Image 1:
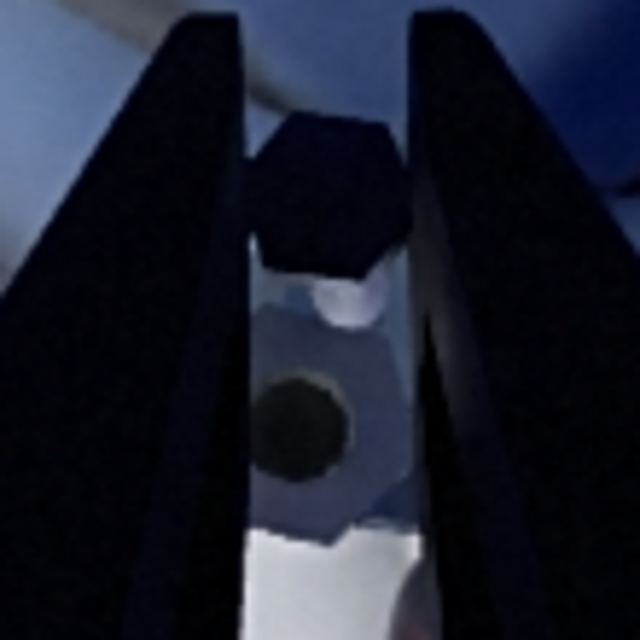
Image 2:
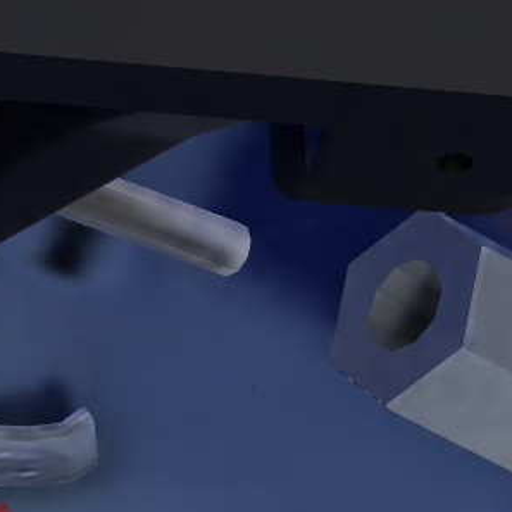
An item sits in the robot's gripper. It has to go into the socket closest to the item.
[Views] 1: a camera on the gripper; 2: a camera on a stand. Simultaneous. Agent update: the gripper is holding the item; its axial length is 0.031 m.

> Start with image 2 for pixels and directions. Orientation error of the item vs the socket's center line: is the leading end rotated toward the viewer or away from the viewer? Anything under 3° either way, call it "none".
none
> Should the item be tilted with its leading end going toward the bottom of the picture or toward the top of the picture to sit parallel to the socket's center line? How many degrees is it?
5.7° down
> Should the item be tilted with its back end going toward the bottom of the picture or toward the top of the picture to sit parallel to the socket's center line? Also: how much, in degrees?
5.7° up
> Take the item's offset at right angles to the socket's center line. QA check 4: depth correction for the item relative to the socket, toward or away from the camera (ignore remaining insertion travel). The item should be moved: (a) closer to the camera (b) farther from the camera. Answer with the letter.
a
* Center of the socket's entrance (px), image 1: x=295, y=424
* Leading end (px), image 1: x=351, y=293
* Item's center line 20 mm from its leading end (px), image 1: x=336, y=236
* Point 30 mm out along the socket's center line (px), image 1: x=294, y=411
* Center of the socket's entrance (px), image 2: x=404, y=305
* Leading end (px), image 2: x=232, y=249
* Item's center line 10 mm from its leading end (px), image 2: x=143, y=216
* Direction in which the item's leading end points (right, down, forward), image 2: [0.71, 0.26, 0.65]
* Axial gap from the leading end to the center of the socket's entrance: 13 mm
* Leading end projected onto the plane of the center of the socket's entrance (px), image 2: x=332, y=301
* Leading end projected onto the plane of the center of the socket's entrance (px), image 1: x=347, y=308
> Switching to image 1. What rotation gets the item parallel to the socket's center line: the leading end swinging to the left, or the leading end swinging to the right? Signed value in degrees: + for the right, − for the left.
-3.6
